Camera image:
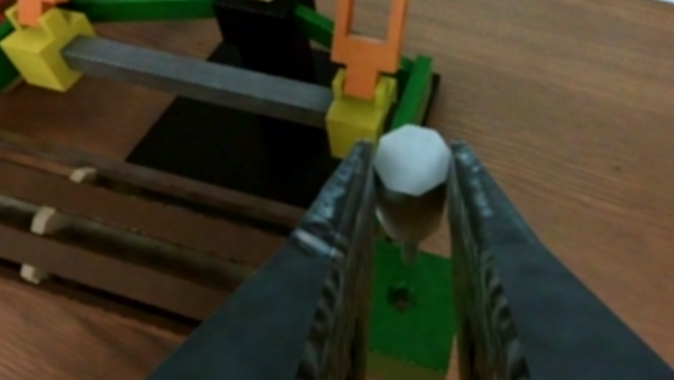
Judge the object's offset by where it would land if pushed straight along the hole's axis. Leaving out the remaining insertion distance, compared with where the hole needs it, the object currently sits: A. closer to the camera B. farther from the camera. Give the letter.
B
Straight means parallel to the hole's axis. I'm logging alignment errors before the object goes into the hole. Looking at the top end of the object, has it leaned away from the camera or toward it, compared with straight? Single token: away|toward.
toward
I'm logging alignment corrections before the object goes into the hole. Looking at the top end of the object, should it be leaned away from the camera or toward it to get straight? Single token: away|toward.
away
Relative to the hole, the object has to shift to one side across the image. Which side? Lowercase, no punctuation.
left
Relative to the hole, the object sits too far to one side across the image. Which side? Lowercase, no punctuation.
right
